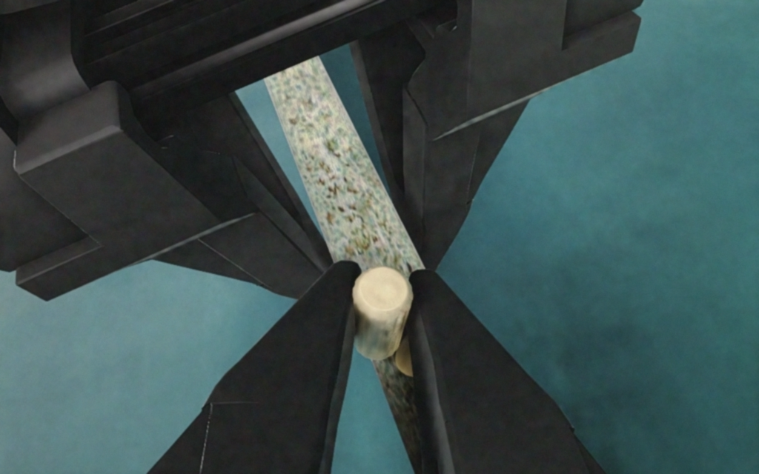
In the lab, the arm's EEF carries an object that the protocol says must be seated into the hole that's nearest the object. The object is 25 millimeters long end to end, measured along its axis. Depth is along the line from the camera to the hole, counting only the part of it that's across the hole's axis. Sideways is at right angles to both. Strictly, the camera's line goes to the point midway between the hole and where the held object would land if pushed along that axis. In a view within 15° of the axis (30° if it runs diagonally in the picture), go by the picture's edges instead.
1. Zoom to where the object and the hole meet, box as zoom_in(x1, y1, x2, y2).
zoom_in(280, 240, 480, 440)
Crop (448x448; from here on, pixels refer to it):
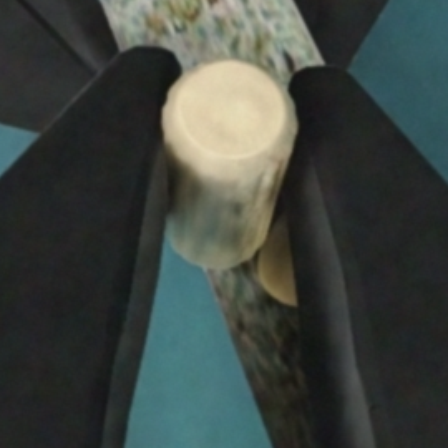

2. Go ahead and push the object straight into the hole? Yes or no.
No. Tilt the object's top 10° to the left and 11° further from the camera, pivoting on its lower end. Shift the object 6 mm to the right and 4 mm nearer to the camera. Then guide it straight in.
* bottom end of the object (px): [213, 224]
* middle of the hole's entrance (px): [307, 253]
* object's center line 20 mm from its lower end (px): [227, 134]
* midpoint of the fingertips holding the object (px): [236, 101]
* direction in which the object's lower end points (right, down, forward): [-0.05, 0.44, 0.89]
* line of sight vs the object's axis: 16°
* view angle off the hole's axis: 22°
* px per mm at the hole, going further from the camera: 12.4
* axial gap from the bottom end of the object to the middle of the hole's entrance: 4 mm
